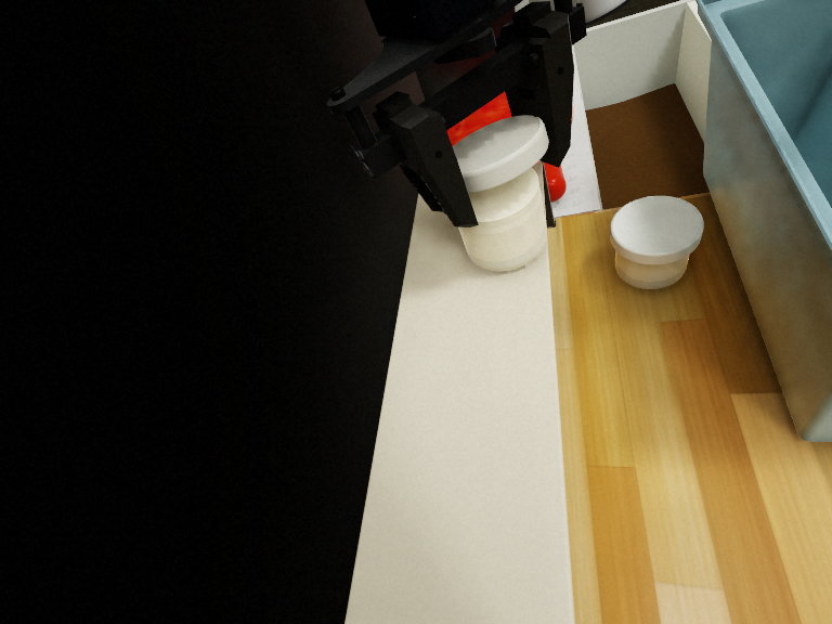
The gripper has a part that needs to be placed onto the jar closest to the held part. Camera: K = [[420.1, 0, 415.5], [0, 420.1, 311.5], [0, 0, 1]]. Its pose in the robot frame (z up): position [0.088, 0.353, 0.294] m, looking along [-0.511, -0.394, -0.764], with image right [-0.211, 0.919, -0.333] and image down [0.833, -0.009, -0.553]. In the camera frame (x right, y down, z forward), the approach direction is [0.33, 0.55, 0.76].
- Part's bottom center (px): (495, 162)
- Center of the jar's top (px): (492, 188)
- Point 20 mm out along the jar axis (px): (483, 150)
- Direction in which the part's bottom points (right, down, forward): [0.44, 0.69, 0.58]
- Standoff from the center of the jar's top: 11 mm
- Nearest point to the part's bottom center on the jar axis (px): (487, 168)
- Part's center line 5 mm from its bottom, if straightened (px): (493, 152)

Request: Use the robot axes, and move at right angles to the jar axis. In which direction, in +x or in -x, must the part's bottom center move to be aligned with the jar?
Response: +x

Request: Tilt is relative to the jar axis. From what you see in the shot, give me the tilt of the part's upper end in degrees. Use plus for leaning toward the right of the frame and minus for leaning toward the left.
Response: -6.5°

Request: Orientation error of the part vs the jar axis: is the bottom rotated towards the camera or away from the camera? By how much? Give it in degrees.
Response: Towards, 13.1 degrees

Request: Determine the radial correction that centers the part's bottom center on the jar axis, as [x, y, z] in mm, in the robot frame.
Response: [3.5, -2.8, 0.0]

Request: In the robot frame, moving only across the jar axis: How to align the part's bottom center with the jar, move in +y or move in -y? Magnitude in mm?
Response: -y, 3 mm

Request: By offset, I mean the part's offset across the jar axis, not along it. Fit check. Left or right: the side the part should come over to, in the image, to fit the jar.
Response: Left

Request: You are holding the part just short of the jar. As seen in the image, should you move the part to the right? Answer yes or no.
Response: No

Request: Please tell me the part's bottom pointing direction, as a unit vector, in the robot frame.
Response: [0.19, 0.17, -0.97]

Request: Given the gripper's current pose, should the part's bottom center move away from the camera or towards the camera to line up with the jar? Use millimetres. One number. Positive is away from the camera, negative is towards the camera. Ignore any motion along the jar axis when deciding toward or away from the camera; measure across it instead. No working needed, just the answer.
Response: -3

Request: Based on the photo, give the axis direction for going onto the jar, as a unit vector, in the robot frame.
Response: [0.00, 0.00, -1.00]
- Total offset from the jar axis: 4 mm
